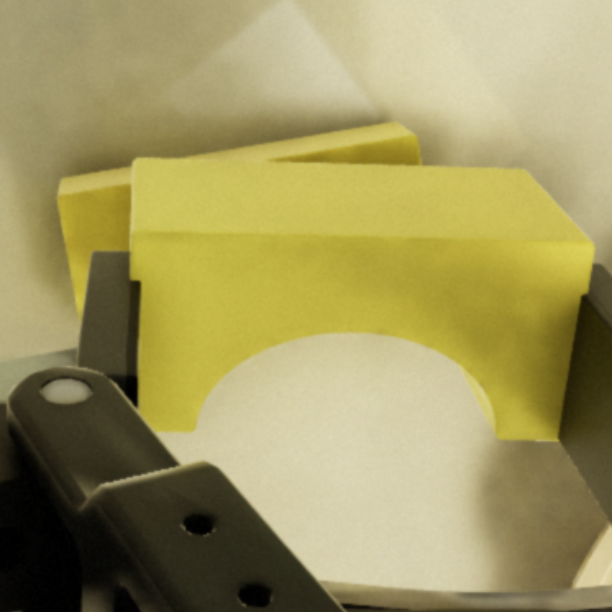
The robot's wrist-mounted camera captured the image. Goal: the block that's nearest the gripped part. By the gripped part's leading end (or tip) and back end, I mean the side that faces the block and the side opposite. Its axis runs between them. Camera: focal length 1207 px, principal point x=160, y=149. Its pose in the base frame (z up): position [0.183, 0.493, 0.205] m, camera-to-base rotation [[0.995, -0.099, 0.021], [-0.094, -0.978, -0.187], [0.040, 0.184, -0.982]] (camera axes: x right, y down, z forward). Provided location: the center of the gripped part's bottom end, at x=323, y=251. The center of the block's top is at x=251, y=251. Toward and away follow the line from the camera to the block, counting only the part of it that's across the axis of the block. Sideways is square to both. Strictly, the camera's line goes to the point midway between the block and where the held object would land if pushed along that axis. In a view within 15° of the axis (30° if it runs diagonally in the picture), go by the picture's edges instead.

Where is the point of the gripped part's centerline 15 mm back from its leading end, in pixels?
x=338, y=293
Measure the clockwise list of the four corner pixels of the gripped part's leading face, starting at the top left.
x=132, y=156, x=526, y=167, x=502, y=341, x=127, y=332
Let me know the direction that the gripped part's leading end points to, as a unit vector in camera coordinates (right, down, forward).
[-0.02, -0.31, 0.95]
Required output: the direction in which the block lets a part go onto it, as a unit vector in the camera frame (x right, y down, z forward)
[-0.04, -0.18, 0.98]
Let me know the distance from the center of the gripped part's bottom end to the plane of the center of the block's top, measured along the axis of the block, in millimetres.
11.8 mm
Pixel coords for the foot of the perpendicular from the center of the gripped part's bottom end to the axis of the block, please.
x=259, y=272
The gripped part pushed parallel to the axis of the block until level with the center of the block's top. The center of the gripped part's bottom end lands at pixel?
x=310, y=232
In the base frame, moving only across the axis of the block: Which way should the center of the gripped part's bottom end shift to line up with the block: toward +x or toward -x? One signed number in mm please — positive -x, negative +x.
9.9
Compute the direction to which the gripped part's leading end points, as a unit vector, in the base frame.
[0.03, 0.13, -0.99]
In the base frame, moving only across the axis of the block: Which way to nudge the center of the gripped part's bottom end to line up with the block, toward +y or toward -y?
-y
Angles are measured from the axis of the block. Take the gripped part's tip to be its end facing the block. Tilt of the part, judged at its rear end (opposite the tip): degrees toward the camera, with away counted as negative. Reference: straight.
-6°
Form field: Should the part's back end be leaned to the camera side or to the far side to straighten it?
The back end should be leaned 6° to the camera side.
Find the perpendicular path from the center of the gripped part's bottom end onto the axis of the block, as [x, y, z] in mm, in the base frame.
[-9.9, -2.2, 0.0]
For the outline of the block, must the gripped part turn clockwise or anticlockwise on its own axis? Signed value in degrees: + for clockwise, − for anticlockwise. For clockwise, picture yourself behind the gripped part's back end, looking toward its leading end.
-11
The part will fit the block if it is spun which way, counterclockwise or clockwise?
counterclockwise
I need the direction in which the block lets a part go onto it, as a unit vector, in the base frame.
[0.00, 0.00, -1.00]
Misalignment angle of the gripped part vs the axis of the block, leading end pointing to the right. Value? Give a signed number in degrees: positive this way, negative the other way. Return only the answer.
5
